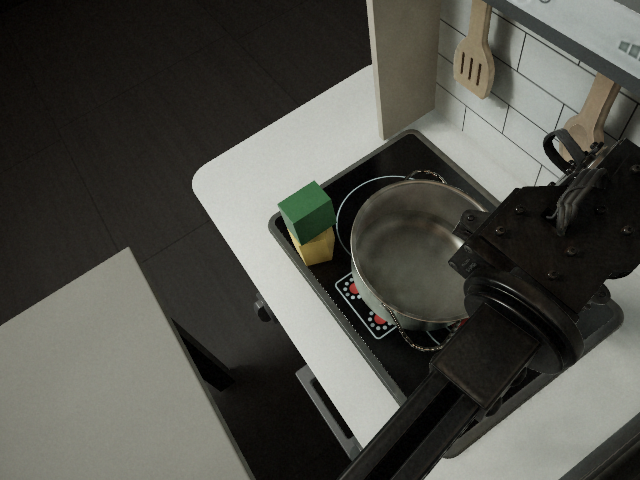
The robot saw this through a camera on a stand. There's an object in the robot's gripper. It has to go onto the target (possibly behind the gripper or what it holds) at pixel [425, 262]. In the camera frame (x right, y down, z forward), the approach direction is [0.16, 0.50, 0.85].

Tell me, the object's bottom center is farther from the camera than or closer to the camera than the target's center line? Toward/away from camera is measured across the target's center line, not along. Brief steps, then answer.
Bottom at (413, 272), target at (425, 262)
Gap along the axis ≈ 23.1 mm
Pushed straight on, it lands at (413, 283)
Its miss has a component of 21.6 px closer to the camera
Scale that way ≈ 1.0 px/mm
Offset = 21.6 / 1.0 = 21.6 mm
So: closer
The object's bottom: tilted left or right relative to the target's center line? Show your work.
Bottom at (413, 272)
50 mm back along its center line: (428, 247)
If it were straight, that would be at (412, 242)
The difference has a component of 15.9 px right
At about 1.34 px/mm, that's 15.9 / 1.34 = 11.9 mm
Its tail end leans asin(11.9 / 50) = 14° that way, so its bottom points left
So: left
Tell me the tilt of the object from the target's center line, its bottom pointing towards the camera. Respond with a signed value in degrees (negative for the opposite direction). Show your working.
Bottom at (413, 272)
50 mm back along its center line: (428, 247)
If it were straight, that would be at (412, 242)
The difference has a component of 2.9 px closer to the camera
At about 1.14 px/mm, that's 2.9 / 1.14 = 2.5 mm
Its tail end leans asin(2.5 / 50) = 3° that way, so its bottom points farther from the camera
So: -3
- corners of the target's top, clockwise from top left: (271, 221), (411, 131), (617, 314), (445, 449)
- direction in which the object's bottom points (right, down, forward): [-0.07, 0.44, 0.90]
